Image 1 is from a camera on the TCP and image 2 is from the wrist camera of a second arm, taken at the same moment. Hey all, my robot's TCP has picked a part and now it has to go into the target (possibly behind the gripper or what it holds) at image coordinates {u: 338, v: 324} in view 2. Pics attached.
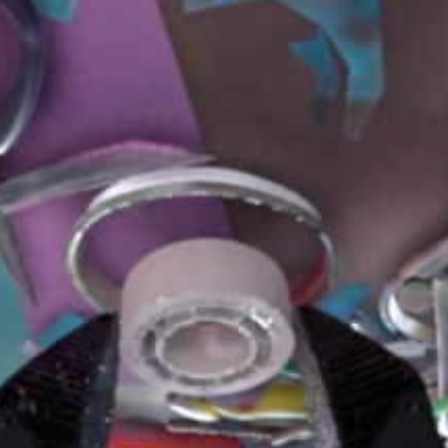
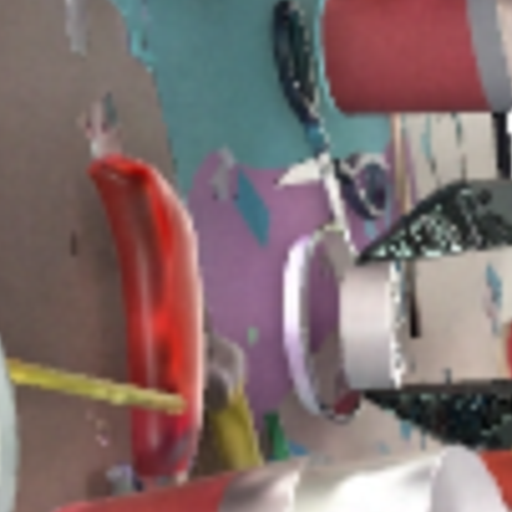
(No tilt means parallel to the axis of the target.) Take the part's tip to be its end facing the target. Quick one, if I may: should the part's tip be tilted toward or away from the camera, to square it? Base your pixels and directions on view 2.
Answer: Away
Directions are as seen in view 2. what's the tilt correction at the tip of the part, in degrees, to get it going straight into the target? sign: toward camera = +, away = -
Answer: -11°
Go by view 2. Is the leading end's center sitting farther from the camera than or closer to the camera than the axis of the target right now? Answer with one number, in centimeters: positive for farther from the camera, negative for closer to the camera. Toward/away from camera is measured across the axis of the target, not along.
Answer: -0.37
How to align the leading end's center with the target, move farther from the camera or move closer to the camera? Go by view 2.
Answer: Farther
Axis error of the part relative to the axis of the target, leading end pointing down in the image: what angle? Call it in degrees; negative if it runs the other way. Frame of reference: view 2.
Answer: -2
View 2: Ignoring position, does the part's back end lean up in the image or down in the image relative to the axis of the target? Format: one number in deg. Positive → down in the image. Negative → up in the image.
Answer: 2
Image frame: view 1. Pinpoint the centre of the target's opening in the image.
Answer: (202, 275)
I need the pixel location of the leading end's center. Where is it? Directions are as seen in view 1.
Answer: (205, 297)
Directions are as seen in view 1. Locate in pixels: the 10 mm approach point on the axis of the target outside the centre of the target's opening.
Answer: (200, 303)
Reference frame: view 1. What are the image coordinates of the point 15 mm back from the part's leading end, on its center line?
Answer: (206, 335)
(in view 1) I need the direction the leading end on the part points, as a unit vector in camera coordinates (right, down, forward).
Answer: [-0.02, -0.78, 0.63]
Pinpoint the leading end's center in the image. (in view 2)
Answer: (348, 328)
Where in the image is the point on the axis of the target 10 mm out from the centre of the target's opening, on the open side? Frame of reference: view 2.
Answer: (360, 322)
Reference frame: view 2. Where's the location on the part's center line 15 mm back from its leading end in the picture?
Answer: (383, 325)
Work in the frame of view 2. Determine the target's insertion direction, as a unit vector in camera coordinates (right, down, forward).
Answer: [-0.90, 0.02, 0.43]
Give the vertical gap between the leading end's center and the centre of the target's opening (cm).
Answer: 0.56
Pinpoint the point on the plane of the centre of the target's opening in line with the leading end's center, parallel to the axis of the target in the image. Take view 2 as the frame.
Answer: (336, 329)
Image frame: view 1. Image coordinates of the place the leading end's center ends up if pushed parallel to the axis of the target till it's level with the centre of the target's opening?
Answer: (206, 282)
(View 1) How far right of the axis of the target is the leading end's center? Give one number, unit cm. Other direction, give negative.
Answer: 0.14
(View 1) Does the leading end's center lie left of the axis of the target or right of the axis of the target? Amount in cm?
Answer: 0.14 cm right
